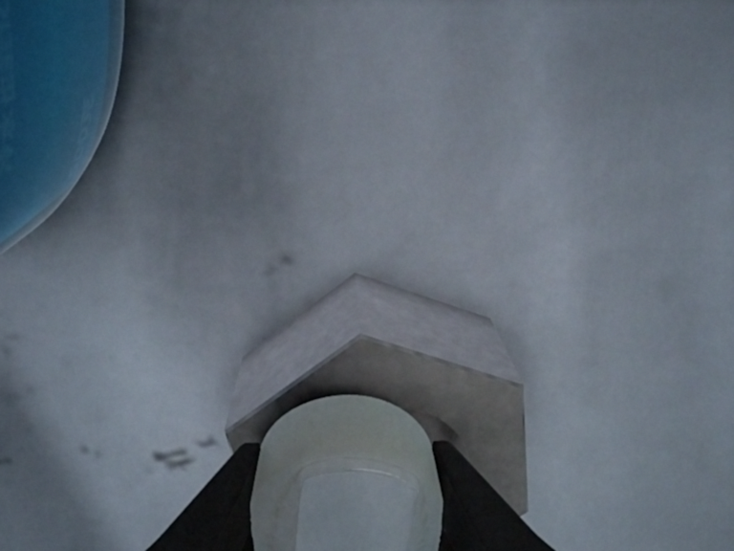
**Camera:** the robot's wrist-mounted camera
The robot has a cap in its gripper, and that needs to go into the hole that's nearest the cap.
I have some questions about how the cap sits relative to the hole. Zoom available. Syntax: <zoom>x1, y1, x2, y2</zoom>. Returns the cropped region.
<zoom>190, 101, 640, 551</zoom>
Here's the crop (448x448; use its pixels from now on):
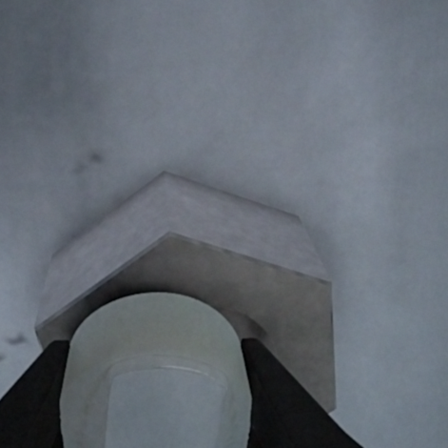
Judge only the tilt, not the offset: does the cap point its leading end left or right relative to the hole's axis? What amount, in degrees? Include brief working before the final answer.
Leading end at (155, 361)
10 mm back along its center line: (155, 405)
If it were straight, that would be at (156, 404)
The difference has a component of 0.9 px left
At about 6.01 px/mm, that's 0.9 / 6.01 = 0.1 mm
Its tail end leans asin(0.1 / 10) = 1° that way, so its leading end points right
So: right, 1°
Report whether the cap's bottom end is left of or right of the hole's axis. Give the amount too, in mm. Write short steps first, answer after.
Leading end at (155, 361), hole at (193, 372)
Gap along the axis ≈ 5.1 mm
Pushed straight in, it lands at (154, 342)
Its miss has a component of 37.0 px left
Scale that way ≈ 5.18 px/mm
Offset = 37.0 / 5.18 = 7.1 mm
So: left, 7.1 mm
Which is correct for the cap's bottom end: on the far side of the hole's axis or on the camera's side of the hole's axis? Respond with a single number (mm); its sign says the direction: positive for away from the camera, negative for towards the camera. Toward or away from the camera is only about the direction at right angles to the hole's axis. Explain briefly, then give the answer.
Leading end at (155, 361), hole at (193, 372)
Gap along the axis ≈ 5.1 mm
Pushed straight in, it lands at (154, 342)
Its miss has a component of 33.5 px towards the camera
Scale that way ≈ 4.0 px/mm
Offset = 33.5 / 4.0 = 8.4 mm
So: -8.4
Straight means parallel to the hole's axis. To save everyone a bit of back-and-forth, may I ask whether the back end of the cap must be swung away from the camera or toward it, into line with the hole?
Toward
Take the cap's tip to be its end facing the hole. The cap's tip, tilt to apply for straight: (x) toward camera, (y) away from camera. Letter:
y
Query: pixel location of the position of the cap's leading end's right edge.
(242, 355)
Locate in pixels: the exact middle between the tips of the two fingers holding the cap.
(155, 365)
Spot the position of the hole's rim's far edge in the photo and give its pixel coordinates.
(197, 433)
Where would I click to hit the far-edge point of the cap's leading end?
(161, 422)
